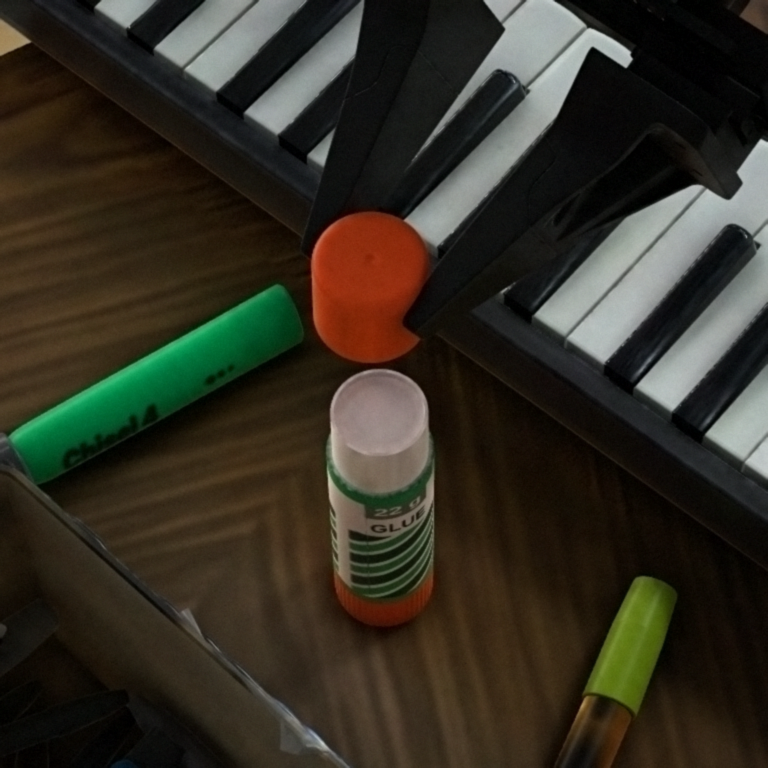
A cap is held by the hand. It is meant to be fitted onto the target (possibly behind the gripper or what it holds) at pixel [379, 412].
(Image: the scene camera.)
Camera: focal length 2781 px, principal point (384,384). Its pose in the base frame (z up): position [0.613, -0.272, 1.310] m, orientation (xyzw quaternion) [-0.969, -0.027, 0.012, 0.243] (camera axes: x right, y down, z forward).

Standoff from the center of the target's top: 34.5 mm
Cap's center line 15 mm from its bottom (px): (370,278)

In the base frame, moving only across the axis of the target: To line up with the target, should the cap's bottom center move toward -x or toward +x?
+x
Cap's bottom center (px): (371,313)
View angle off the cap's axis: 30°
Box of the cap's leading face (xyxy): [313, 263, 429, 363]

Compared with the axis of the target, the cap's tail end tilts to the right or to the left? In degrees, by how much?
0°
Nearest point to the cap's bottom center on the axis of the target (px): (377,339)
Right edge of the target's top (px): (428,410)
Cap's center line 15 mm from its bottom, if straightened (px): (370,278)

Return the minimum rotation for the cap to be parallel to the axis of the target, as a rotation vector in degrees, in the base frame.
[1, 0, 0]
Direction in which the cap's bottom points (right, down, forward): [0.01, 0.48, 0.88]

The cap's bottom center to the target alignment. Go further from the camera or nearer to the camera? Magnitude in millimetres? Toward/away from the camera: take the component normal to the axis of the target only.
6.9 mm nearer

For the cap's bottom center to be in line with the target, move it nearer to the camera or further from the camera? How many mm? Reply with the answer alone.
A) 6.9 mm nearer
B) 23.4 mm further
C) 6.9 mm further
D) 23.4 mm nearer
A
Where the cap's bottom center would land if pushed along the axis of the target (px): (373,386)

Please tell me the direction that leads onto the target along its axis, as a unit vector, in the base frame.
[0.00, 0.00, -1.00]

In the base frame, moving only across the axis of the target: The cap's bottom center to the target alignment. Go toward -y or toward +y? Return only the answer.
-y
